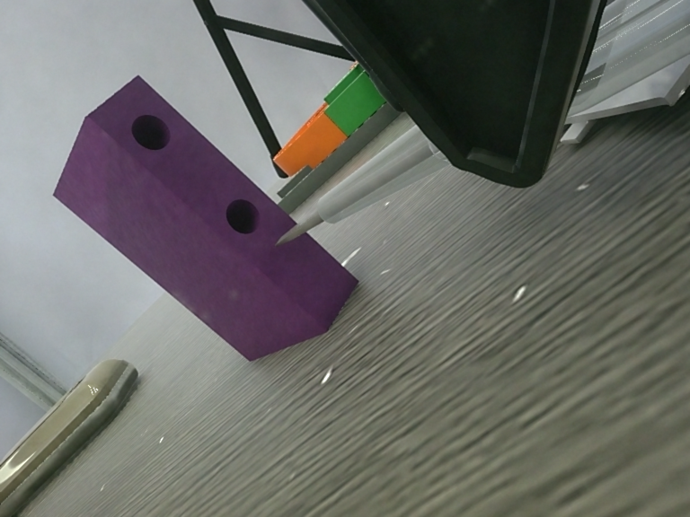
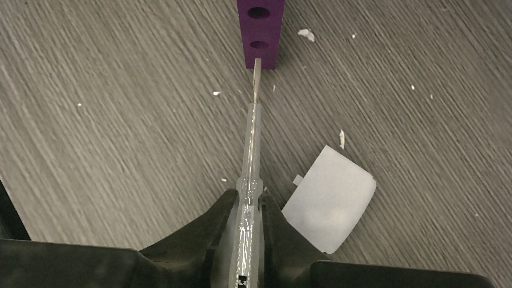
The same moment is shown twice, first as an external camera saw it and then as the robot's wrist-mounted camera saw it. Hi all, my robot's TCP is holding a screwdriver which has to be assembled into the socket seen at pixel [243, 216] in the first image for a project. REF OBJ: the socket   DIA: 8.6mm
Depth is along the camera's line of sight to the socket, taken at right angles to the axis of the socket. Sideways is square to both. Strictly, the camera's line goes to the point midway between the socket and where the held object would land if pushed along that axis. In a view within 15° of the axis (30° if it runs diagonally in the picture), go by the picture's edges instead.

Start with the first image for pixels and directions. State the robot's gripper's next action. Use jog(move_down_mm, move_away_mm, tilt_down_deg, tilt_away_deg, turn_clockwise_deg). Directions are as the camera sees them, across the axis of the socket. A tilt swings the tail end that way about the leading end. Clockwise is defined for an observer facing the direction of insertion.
jog(-9.7, -1.6, -1, 1, 0)
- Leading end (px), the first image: (278, 242)
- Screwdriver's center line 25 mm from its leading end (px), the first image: (334, 207)
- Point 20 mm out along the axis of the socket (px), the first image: (282, 183)
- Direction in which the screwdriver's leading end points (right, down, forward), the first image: [-0.53, 0.26, 0.80]
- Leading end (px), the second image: (258, 58)
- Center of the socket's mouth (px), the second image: (259, 44)
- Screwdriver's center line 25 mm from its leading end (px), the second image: (255, 108)
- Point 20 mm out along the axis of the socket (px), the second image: (257, 87)
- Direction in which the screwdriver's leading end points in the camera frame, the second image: [0.07, -1.00, 0.07]
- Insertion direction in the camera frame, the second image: [0.04, -0.99, 0.09]
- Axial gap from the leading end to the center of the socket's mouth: 2.7 mm
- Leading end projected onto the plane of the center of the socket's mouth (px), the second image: (258, 53)
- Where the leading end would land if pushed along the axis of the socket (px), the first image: (273, 245)
